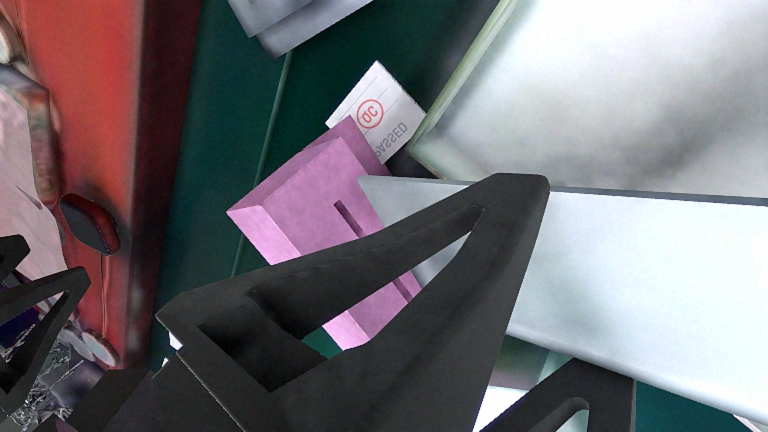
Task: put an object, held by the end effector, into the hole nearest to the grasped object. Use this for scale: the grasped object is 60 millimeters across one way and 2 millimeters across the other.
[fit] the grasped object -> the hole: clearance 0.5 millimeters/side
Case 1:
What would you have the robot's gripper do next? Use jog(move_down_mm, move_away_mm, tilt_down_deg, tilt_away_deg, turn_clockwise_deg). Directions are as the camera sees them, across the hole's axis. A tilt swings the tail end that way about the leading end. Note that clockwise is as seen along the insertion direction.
jog(8.1, -0.7, -8, -6, -1)
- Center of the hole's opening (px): x=387, y=268
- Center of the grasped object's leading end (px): x=398, y=246
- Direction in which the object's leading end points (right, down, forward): [-0.60, -0.10, 0.80]
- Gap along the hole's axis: 6.0 mm
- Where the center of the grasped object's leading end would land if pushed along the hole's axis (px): x=389, y=246
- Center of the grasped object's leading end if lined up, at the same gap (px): x=396, y=269
